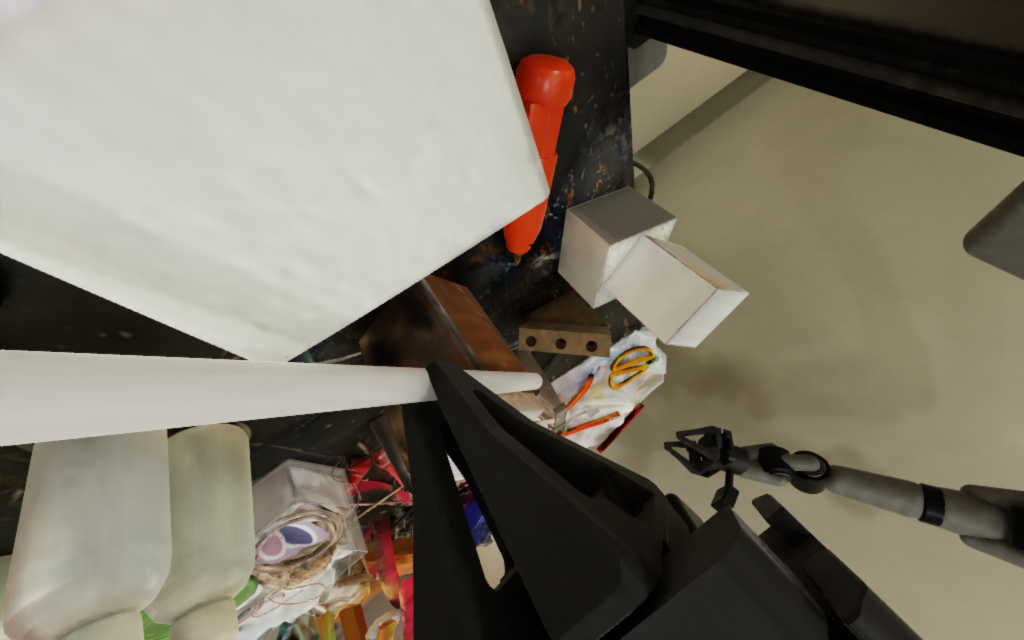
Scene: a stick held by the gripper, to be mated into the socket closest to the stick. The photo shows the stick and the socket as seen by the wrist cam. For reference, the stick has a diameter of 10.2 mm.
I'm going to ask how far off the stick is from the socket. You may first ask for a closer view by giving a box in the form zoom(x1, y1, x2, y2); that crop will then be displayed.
zoom(470, 320, 590, 440)
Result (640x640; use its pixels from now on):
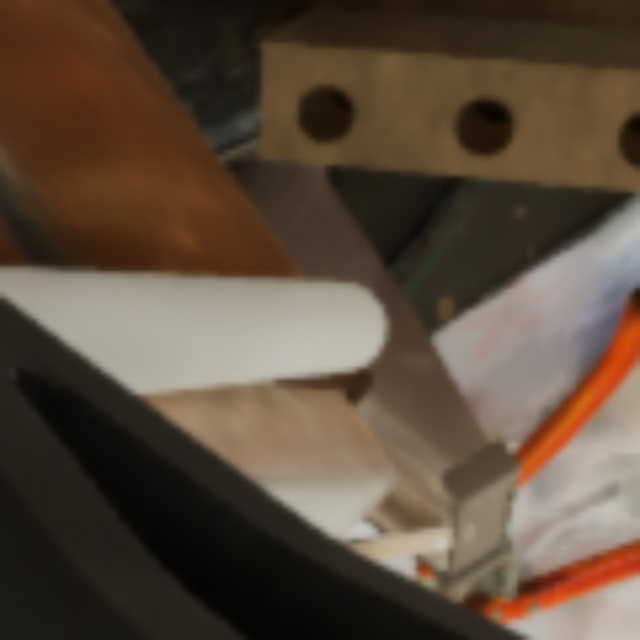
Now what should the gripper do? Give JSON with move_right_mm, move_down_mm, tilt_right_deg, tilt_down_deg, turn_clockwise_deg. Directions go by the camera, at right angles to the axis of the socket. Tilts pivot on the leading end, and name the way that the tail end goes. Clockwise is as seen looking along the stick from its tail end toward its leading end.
{"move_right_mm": 5.5, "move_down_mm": -0.8, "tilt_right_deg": 9, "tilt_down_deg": 14, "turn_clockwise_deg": 0}
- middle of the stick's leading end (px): (345,326)
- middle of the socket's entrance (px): (484,127)
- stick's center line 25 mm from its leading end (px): (277,328)
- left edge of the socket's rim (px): (454,126)
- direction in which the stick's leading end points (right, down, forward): [0.34, 0.15, 0.93]
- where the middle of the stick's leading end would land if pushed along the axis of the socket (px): (454,130)
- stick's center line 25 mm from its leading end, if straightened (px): (310,389)
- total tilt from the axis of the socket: 16 degrees
